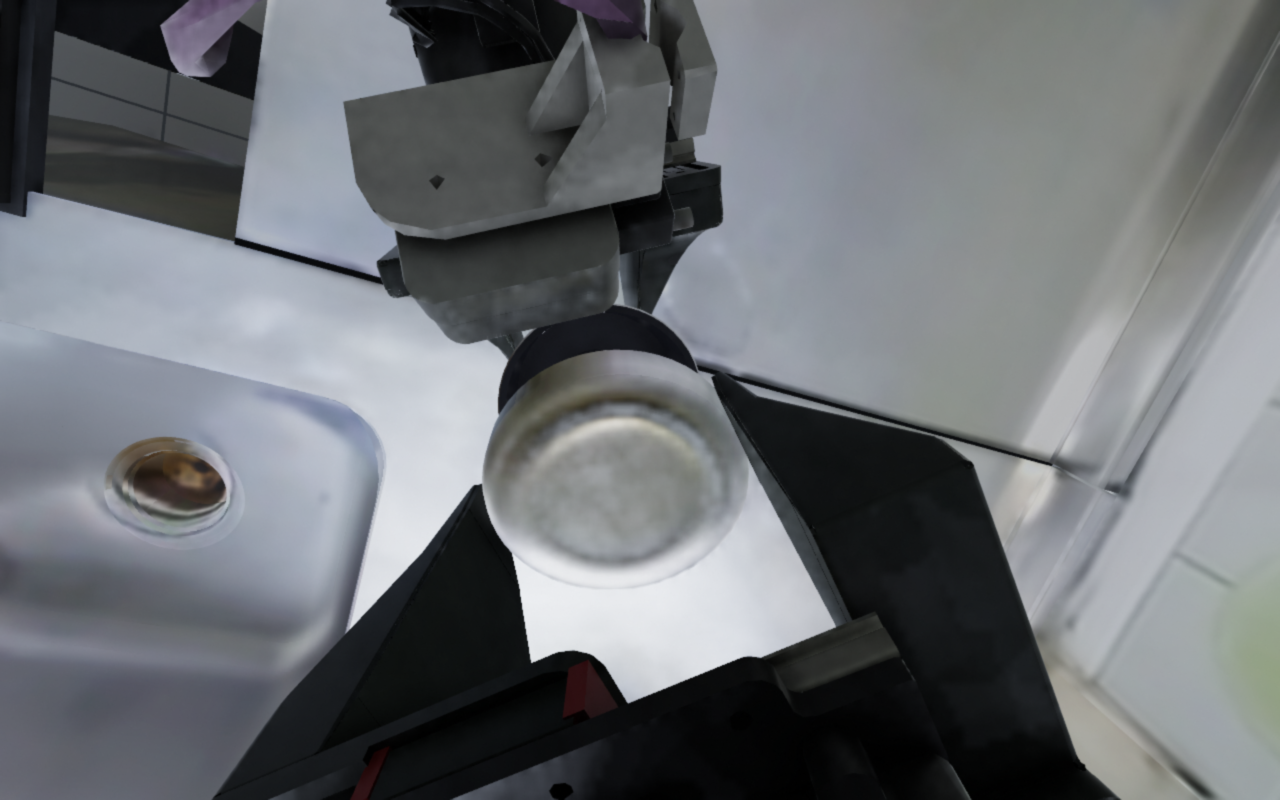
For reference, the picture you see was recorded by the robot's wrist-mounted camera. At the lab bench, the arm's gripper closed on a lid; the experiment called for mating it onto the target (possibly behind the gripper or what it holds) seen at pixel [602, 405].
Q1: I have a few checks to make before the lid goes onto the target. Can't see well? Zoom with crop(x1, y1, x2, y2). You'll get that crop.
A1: crop(440, 230, 850, 640)
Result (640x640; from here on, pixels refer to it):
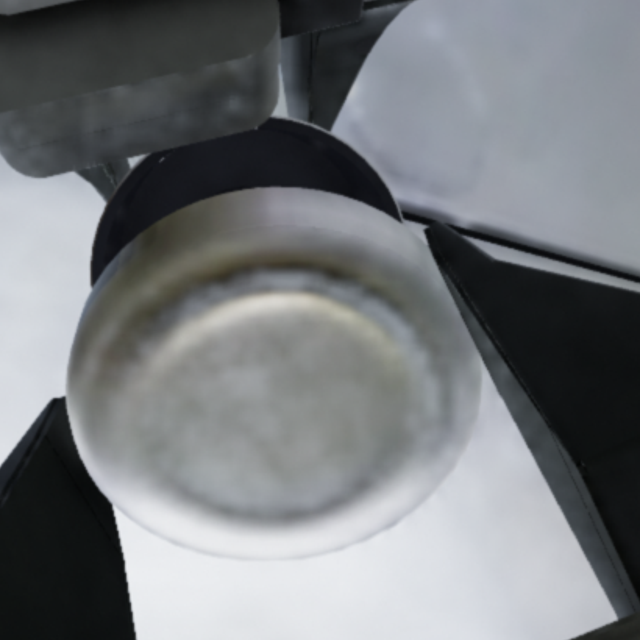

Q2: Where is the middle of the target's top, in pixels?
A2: [254, 274]

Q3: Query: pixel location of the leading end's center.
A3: [275, 368]

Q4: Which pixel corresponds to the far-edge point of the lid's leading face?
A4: [325, 510]

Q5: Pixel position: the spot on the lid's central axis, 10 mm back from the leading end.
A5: [278, 404]

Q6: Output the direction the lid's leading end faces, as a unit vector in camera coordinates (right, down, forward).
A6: [-0.09, -0.47, 0.88]

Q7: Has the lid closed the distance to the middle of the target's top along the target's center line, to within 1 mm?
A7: No

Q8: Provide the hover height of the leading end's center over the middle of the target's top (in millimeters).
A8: 32.0 mm

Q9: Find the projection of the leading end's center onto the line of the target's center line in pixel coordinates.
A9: [276, 337]

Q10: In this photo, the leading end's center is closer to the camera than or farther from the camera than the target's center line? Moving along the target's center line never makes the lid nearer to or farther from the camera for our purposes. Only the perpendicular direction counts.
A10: Farther

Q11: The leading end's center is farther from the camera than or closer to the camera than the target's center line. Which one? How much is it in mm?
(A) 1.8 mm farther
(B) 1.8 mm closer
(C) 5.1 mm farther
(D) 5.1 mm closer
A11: C

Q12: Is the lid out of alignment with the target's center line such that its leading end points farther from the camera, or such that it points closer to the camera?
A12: Closer

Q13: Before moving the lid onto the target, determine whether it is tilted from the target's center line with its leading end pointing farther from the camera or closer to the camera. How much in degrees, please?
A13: Closer, 8 degrees

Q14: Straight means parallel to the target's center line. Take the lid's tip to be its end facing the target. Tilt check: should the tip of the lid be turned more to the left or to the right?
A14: left

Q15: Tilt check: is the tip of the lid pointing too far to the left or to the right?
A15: right
